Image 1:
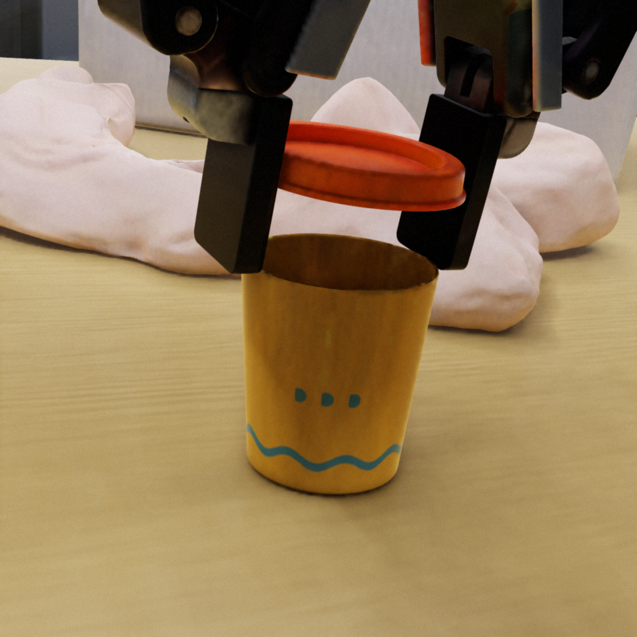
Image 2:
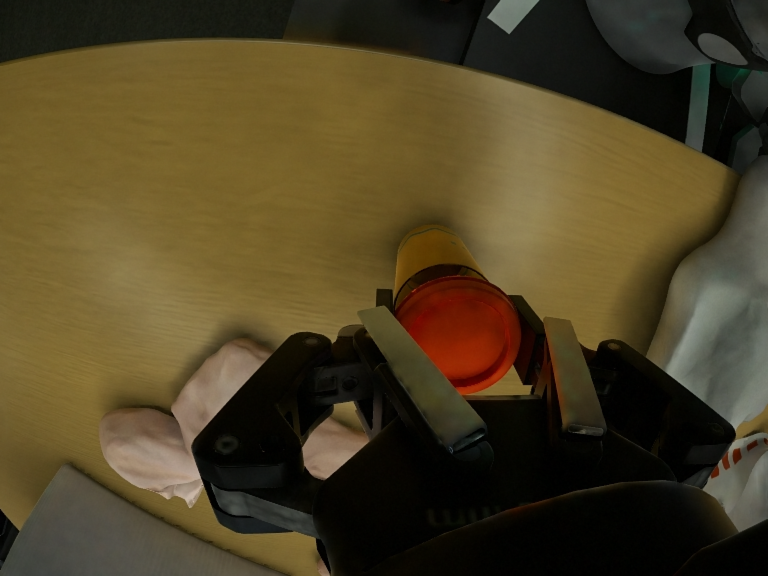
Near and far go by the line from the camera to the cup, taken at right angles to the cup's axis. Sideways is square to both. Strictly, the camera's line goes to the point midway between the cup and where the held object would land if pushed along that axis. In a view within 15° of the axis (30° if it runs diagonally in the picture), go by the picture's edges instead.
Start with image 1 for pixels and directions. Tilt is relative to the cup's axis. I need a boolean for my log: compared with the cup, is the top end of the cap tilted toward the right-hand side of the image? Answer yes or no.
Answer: yes
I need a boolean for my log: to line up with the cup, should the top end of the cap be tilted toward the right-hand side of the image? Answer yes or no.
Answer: no
